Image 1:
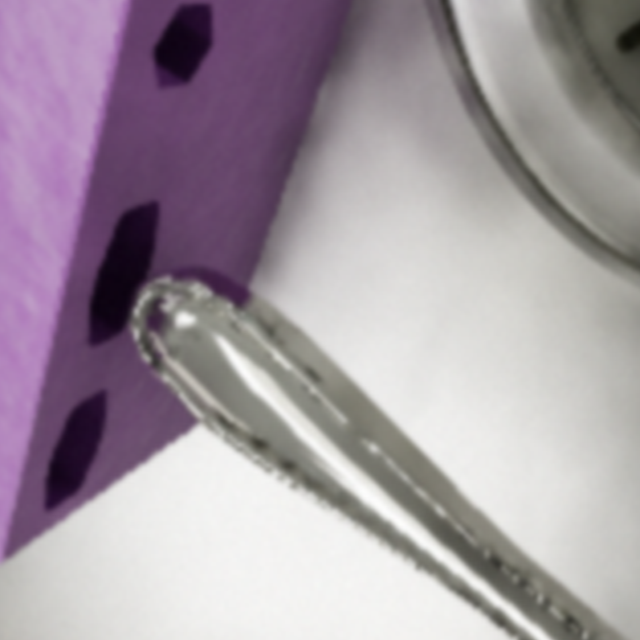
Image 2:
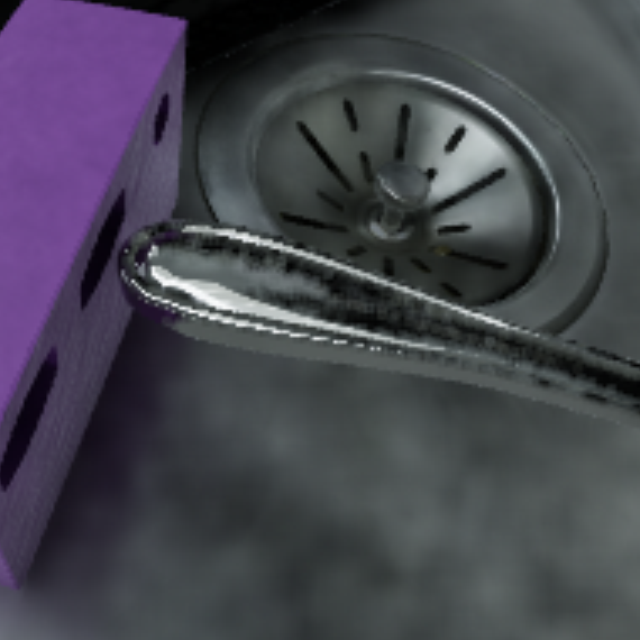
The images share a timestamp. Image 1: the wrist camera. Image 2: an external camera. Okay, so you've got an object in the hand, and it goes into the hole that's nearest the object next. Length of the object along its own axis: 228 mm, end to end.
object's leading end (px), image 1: (146,292)
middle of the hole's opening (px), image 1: (123,276)
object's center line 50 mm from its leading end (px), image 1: (424,518)
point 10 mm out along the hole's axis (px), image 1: (186,315)
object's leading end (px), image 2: (121,258)
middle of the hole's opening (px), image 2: (104,247)
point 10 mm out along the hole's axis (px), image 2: (161,262)
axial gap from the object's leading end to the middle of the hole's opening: 3.4 mm
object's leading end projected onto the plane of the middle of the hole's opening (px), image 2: (102,253)
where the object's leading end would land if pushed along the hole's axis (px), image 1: (125,279)

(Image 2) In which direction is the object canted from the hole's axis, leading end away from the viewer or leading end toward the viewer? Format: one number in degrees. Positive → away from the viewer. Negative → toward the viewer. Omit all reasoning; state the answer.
8

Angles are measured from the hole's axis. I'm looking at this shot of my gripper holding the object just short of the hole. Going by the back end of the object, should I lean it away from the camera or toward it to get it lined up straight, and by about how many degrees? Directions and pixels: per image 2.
Away from the camera, 8°

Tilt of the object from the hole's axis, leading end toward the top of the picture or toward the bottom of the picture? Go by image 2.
down

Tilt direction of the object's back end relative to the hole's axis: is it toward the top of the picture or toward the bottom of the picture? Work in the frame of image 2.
up

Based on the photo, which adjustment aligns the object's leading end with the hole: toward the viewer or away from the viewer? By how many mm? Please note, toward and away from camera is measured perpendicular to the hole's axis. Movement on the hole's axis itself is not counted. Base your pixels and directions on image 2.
toward, 0.1 mm
